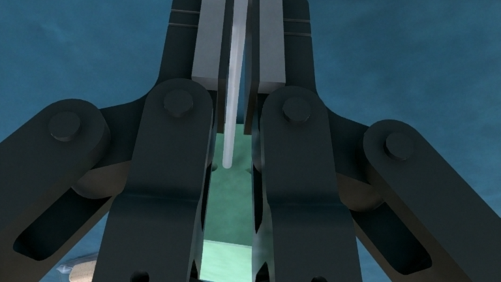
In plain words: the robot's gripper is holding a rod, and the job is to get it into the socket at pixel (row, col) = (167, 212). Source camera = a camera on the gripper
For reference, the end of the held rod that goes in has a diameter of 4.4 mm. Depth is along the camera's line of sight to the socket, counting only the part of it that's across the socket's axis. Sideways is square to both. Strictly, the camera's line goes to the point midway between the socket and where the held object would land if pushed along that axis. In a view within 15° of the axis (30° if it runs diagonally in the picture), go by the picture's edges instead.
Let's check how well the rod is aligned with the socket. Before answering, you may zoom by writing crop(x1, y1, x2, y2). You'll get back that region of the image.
crop(160, 110, 260, 210)
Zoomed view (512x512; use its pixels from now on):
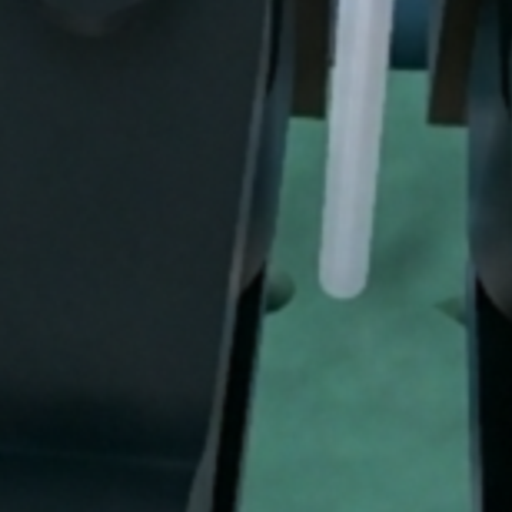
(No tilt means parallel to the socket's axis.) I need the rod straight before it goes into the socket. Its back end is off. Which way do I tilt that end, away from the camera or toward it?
Away from the camera.
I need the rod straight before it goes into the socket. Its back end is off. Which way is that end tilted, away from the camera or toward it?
Toward the camera.
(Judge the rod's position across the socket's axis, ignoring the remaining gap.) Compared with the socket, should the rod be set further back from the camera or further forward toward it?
Further back
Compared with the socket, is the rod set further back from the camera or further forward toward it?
Further forward
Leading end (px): [342, 280]
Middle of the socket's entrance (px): [268, 291]
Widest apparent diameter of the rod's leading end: 48 px
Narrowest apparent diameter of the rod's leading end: 42 px
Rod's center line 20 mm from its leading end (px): [352, 166]
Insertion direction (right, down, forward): [0.17, 0.63, 0.75]
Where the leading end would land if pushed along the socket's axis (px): [351, 303]
